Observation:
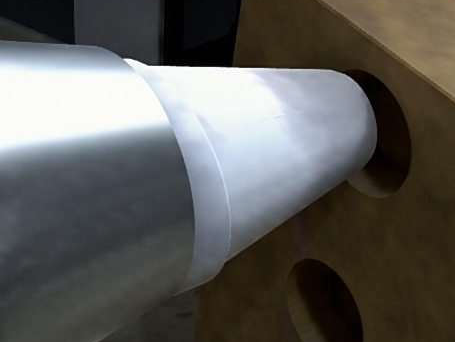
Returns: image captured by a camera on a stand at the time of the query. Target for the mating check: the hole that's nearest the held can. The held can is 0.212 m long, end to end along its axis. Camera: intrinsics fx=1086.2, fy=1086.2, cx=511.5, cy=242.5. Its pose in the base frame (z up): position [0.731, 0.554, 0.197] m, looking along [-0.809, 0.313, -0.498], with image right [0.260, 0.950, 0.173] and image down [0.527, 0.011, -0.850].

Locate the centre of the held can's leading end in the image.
[351, 119]
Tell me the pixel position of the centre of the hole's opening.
[365, 134]
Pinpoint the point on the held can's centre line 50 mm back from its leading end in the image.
[84, 189]
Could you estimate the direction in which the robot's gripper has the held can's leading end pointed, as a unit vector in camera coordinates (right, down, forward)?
[0.66, -0.28, 0.70]
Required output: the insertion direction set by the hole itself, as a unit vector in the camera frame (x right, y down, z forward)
[0.66, -0.28, 0.70]
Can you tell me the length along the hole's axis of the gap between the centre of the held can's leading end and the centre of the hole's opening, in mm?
2 mm
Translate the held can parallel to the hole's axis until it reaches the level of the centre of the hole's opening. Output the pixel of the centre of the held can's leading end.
[360, 117]
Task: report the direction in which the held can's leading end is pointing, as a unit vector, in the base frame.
[-0.54, 0.84, 0.00]
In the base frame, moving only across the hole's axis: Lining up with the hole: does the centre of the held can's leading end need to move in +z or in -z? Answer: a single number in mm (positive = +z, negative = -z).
-3
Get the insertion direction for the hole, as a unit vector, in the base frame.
[-0.54, 0.84, 0.00]
